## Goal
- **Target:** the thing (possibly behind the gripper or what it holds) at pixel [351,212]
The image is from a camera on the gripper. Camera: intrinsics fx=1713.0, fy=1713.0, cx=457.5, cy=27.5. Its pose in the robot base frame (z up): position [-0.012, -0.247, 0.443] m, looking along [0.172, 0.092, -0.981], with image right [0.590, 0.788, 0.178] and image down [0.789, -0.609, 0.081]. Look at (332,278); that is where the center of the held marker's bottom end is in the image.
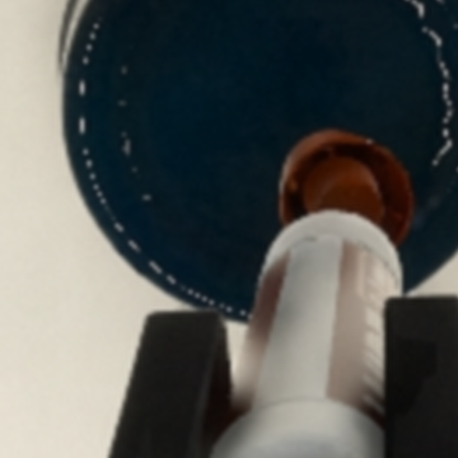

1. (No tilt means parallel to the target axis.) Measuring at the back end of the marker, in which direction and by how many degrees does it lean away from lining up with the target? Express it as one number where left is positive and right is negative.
+8°
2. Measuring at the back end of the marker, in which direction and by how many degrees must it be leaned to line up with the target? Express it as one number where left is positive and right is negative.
-8°
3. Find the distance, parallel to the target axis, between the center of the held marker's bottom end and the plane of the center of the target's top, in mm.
Unclear from nearly end-on: roughly 0 to 22 mm. A look from the side would help.
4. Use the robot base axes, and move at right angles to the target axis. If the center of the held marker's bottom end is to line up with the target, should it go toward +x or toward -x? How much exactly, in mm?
-x, 3 mm
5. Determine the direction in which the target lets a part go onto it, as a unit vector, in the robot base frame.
[0.00, 0.00, -1.00]
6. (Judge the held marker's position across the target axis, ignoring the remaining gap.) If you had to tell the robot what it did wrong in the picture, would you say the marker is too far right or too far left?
I'd say it's too far left.
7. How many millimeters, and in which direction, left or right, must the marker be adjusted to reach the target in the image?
4 mm, right
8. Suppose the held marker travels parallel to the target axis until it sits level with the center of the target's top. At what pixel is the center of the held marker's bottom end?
(323,260)
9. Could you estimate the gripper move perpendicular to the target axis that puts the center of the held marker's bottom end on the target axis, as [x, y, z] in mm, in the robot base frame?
[-2.9, 7.0, 0.0]
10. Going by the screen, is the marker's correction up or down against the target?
The correction is up on the screen.
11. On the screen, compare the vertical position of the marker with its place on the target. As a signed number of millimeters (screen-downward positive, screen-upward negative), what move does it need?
-7 mm
